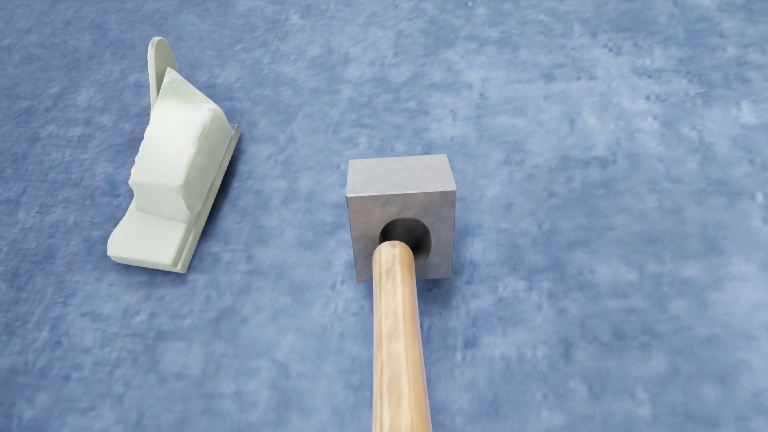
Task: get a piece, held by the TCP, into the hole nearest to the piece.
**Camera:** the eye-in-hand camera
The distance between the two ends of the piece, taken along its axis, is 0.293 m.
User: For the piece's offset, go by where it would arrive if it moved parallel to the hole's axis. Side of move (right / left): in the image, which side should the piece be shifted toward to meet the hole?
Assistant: Right

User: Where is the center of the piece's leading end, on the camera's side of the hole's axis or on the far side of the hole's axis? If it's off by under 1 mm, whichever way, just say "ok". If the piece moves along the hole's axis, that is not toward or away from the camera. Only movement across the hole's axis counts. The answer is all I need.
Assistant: far side

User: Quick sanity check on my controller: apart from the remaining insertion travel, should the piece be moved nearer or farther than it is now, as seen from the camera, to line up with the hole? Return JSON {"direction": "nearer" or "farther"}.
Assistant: {"direction": "nearer"}

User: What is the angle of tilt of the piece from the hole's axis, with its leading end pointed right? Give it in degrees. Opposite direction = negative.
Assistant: 0

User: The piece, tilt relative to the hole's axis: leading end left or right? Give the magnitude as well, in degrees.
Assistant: 0 deg
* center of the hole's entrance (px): (405, 244)
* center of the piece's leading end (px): (393, 260)
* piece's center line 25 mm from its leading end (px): (395, 297)
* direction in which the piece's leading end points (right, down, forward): [-0.02, -0.57, 0.82]
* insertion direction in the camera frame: [-0.02, -0.58, 0.81]
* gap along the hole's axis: 2.9 mm
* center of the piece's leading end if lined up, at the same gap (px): (405, 248)
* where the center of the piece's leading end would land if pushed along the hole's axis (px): (393, 256)
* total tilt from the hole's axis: 1 deg
